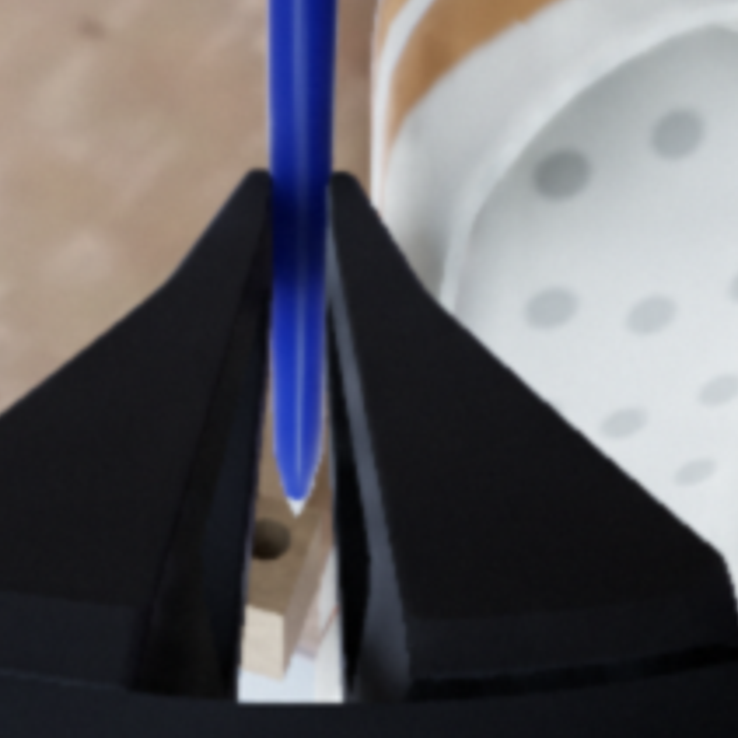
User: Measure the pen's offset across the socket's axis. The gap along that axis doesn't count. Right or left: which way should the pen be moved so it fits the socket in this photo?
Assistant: left
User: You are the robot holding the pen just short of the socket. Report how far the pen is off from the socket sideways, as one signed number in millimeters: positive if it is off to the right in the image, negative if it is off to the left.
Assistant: +5.9 mm
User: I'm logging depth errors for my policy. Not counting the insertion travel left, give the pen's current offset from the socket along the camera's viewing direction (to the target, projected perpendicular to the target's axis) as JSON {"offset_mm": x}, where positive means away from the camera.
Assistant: {"offset_mm": -3.9}
